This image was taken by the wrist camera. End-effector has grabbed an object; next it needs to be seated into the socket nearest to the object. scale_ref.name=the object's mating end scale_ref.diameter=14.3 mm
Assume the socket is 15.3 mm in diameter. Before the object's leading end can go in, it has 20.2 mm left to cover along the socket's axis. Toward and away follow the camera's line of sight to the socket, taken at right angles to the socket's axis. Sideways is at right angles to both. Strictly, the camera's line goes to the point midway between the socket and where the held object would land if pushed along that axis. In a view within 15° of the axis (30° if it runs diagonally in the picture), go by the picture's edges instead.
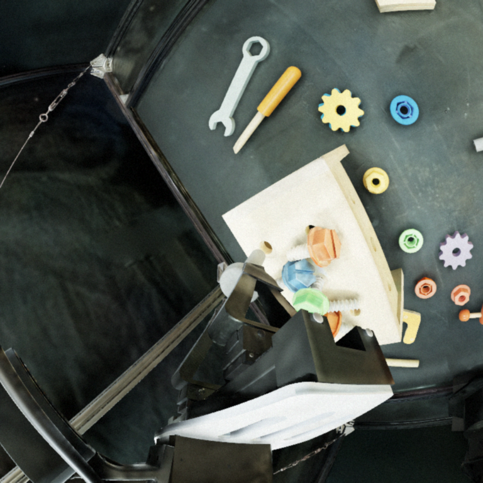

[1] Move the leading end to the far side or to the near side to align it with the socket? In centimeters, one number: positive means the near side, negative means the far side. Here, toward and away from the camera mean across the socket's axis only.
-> -0.4
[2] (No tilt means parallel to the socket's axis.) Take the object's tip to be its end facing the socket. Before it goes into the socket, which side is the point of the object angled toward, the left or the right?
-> It's angled toward the left.
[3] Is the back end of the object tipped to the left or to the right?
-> right
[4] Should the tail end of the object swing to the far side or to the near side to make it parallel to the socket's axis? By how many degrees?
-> far side, 13°
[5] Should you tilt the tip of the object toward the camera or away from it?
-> toward
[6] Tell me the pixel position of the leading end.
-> (258, 255)
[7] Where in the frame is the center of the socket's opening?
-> (265, 247)
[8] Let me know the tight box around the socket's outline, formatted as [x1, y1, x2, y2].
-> [258, 241, 272, 254]
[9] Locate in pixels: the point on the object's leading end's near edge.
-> (262, 250)
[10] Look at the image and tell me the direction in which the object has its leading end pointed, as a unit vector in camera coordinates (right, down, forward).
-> [0.33, -0.38, 0.86]
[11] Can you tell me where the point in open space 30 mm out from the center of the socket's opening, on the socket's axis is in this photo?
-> (250, 262)
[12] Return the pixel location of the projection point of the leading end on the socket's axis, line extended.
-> (255, 257)
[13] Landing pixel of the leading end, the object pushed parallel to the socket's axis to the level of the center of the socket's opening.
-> (268, 245)
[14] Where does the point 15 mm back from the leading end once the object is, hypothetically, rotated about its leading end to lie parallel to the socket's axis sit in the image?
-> (250, 263)
